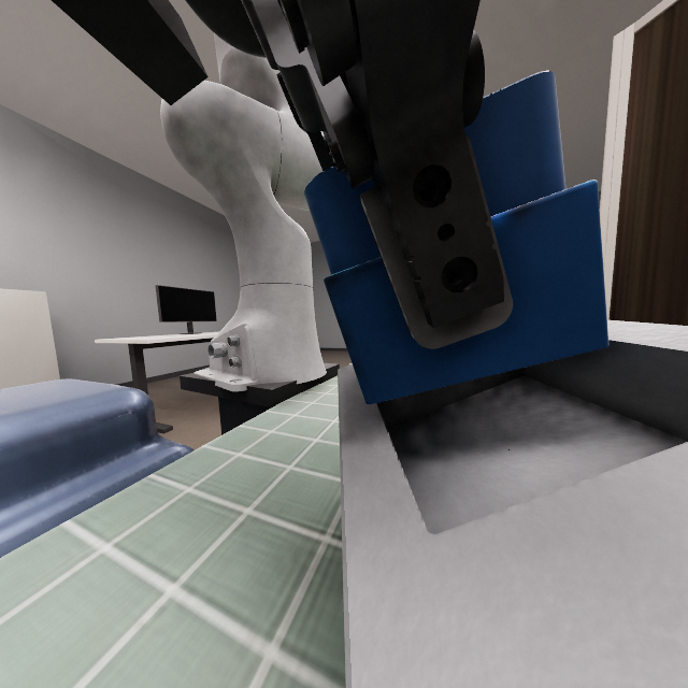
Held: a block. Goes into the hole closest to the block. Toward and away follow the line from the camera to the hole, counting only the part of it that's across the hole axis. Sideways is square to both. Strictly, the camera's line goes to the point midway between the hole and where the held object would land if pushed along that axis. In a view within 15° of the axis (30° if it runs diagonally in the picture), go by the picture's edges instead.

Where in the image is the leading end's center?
[441, 347]

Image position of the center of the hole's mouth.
[488, 381]

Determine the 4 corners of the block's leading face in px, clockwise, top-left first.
[367, 347], [486, 313], [613, 347], [365, 406]

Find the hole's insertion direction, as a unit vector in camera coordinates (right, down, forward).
[0.38, 0.90, 0.19]

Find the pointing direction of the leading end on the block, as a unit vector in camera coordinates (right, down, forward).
[0.32, 0.92, 0.22]

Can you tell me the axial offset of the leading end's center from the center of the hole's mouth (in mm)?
3.7

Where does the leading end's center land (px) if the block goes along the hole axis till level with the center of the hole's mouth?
[444, 355]

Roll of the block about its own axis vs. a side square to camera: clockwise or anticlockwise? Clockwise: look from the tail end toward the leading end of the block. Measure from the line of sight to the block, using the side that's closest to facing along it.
Anticlockwise

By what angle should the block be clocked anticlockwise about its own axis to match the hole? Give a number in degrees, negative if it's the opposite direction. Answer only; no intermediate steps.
+9

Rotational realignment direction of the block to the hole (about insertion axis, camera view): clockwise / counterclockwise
counterclockwise

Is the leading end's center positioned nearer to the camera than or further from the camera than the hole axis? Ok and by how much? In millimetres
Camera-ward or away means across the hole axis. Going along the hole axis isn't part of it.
26.6 mm further

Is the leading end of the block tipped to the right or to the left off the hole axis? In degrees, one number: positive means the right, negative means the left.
-4

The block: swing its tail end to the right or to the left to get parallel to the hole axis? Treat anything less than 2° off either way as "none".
Left
